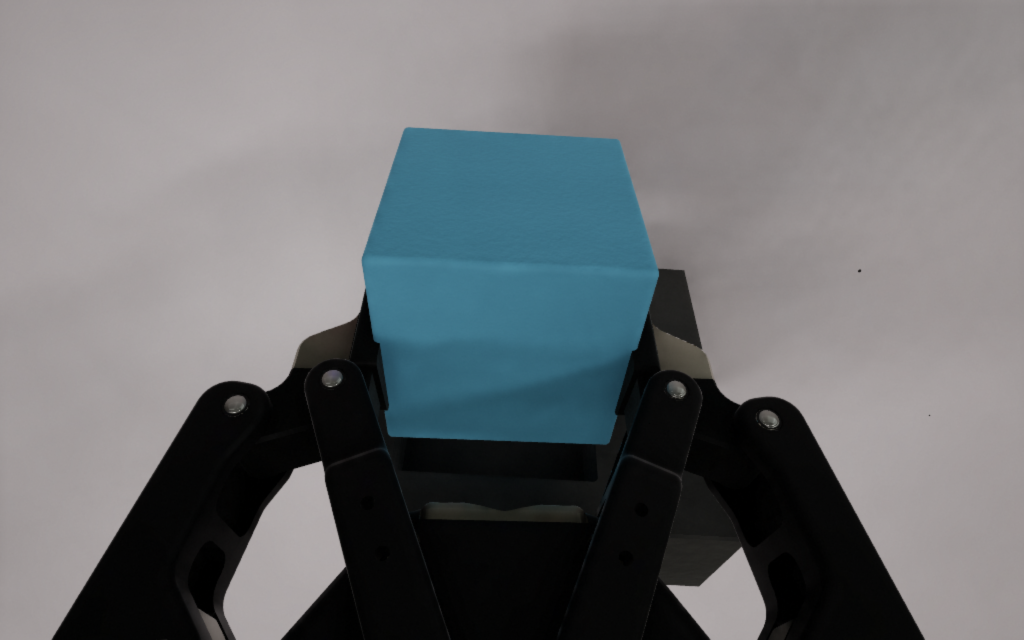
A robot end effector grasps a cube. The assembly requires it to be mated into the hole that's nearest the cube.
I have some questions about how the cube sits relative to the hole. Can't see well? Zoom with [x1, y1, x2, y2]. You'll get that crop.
[190, 90, 740, 640]
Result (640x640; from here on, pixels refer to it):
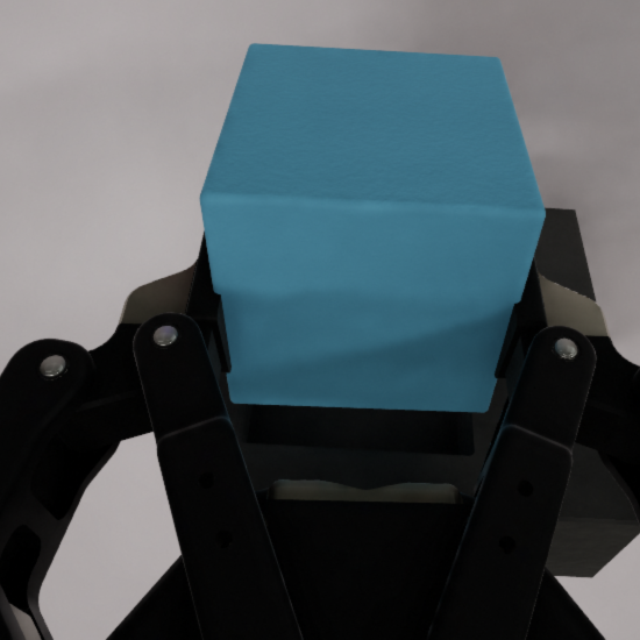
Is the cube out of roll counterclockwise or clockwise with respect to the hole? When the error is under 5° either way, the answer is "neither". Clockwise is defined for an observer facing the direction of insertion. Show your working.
Across its leading end, its midline runs from (248, 309) to (474, 319)
Matched to the hole, that would run from (248, 307) to (474, 321)
So it's rolled about 1° counterclockwise
=> neither
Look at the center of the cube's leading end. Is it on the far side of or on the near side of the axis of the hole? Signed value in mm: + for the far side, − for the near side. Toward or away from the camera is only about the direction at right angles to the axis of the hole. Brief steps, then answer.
Leading end at (362, 314), hole at (359, 345)
Gap along the axis ≈ 20.4 mm
Pushed straight in, it lands at (359, 356)
Its miss has a component of 10.4 px to the near side
Scale that way ≈ 2.91 px/mm
Offset = 10.4 / 2.91 = 3.6 mm
=> -3.6
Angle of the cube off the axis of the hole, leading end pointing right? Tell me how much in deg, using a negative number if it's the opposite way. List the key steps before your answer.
Leading end at (362, 314)
50 mm back along its center line: (372, 154)
If it were straight, that would be at (373, 172)
The difference has a component of 2.1 px left
At about 4.75 px/mm, that's 2.1 / 4.75 = 0.4 mm
Its tail end leans asin(0.4 / 50) = 0° that way
=> 0
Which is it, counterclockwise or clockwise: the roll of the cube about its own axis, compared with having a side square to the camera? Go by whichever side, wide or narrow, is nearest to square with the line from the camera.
Counterclockwise
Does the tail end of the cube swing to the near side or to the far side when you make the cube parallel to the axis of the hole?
Near side
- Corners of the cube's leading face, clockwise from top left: (263, 235), (463, 244), (488, 415), (229, 405)
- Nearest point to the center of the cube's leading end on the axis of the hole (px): (363, 303)
